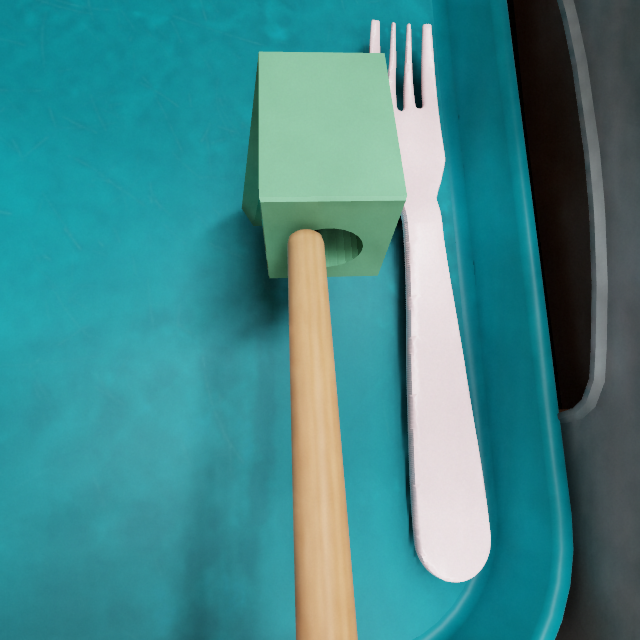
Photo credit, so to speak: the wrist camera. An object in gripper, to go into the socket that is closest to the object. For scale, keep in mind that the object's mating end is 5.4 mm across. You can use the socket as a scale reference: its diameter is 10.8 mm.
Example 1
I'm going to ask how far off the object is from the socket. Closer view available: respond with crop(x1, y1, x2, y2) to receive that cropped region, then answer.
crop(130, 150, 410, 430)
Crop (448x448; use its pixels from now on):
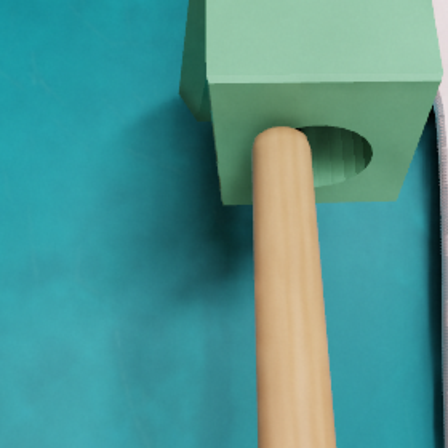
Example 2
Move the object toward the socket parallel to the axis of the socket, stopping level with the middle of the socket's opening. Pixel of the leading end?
[279, 126]
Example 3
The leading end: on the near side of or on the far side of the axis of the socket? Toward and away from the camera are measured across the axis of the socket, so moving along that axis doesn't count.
Near side
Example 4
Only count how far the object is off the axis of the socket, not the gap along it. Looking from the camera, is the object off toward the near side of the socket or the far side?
Near side
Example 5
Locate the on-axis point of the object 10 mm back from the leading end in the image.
[286, 244]
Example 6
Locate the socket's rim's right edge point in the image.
[372, 155]
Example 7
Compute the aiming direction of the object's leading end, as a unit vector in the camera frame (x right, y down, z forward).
[-0.06, -0.93, 0.35]
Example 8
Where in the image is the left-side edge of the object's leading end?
[250, 139]
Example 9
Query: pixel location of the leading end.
[280, 137]
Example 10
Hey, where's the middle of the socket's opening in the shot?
[315, 158]
